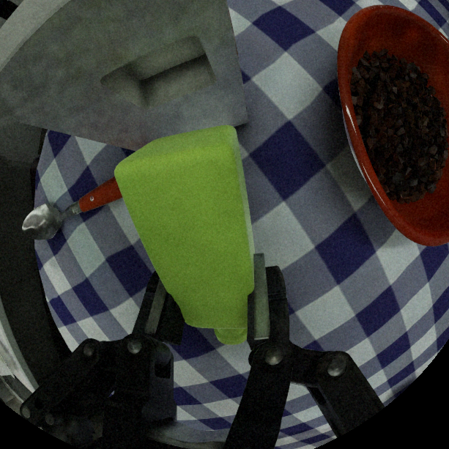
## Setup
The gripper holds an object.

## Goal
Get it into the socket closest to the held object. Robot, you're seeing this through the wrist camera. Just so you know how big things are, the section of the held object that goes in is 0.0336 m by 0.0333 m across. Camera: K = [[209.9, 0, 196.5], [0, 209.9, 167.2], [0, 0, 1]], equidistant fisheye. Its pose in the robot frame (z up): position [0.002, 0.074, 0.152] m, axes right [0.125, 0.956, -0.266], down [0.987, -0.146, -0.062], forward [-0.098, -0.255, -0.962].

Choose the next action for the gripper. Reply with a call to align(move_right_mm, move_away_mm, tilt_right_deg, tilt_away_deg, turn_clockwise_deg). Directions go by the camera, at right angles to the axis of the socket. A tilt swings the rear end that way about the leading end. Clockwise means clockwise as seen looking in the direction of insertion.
align(-0.1, 2.6, 0, -26, 2)

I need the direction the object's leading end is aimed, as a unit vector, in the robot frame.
[-0.91, 0.00, 0.42]

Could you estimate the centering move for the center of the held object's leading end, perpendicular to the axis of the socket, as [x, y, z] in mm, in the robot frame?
[0.1, -0.9, -2.4]

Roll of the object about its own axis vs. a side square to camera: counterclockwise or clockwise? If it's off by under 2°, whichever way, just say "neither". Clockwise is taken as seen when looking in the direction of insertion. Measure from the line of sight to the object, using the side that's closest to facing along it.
Counterclockwise

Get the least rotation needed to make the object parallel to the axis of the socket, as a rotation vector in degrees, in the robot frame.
[3, -25, 7]

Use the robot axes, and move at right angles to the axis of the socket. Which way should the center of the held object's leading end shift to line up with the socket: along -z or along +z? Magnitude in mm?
2.4 mm -z

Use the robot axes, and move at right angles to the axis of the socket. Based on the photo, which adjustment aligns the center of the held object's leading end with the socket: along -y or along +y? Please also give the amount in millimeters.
0.9 mm -y
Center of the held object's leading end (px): [179, 140]
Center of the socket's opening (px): [164, 79]
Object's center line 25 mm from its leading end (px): [198, 210]
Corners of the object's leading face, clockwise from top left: [108, 167], [153, 138], [233, 121], [229, 144]
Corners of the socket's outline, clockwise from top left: [95, 81], [196, 31], [218, 83], [145, 111]
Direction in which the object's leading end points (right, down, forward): [-0.23, -0.92, -0.32]
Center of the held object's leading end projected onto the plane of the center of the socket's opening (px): [163, 75]
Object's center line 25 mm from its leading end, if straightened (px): [200, 220]
